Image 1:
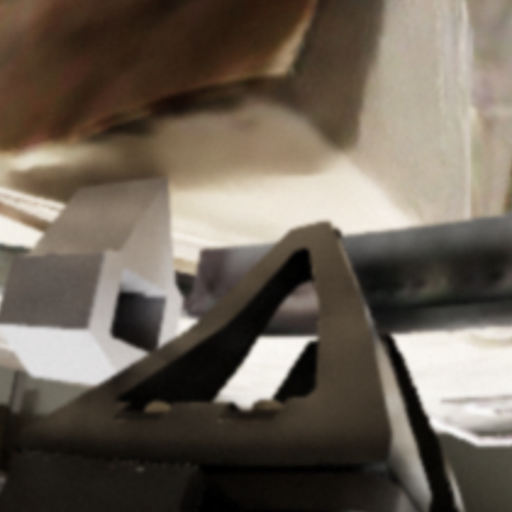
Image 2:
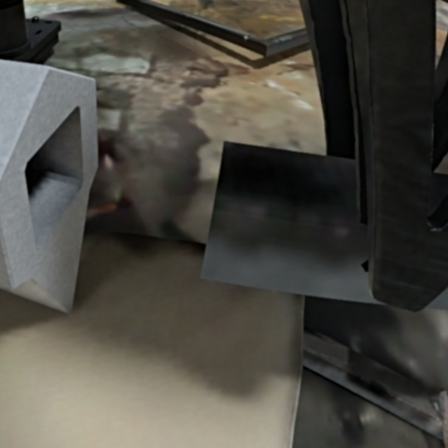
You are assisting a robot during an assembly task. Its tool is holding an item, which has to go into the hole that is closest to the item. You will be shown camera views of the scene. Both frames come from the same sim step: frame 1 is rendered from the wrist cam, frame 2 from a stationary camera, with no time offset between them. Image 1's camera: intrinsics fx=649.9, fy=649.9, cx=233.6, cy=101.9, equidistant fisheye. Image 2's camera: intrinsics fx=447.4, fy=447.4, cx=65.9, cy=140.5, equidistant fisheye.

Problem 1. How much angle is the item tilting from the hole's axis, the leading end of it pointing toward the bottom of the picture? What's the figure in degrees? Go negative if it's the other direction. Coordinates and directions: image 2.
4
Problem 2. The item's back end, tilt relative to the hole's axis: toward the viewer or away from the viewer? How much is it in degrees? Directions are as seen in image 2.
2° away
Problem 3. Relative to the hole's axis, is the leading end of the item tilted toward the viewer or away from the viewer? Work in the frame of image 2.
Toward
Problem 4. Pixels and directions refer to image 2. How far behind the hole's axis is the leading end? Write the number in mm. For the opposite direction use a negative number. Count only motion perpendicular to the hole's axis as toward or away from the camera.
7
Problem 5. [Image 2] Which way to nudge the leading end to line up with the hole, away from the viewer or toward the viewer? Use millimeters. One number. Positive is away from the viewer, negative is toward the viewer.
-7
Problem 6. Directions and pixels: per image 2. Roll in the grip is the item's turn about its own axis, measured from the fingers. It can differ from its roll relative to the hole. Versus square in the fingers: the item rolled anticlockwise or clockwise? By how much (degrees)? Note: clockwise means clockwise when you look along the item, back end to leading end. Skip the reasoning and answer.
21° anticlockwise
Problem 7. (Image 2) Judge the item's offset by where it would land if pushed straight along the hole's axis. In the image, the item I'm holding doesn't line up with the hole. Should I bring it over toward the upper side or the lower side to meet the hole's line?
lower
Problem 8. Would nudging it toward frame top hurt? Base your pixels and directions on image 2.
Yes
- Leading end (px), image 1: (216, 293)
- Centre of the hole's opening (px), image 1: (140, 313)
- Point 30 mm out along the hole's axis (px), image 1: (224, 313)
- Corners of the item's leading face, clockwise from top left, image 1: (201, 246), (243, 274), (232, 338), (186, 315)
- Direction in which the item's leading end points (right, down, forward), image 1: [-0.82, 0.19, 0.54]
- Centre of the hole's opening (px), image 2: (58, 176)
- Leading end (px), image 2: (213, 208)
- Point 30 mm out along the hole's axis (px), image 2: (208, 212)
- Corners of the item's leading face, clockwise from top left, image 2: (224, 138), (213, 204), (213, 211), (199, 281)
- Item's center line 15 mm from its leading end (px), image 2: (287, 219)
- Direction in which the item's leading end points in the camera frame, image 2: [-0.93, -0.14, 0.35]
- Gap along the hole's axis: 30 mm
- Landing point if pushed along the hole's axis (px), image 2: (71, 175)
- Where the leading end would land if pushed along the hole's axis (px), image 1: (131, 295)
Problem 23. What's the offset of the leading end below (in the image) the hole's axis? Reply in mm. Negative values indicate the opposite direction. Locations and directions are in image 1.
-5
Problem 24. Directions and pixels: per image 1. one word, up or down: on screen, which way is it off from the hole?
up
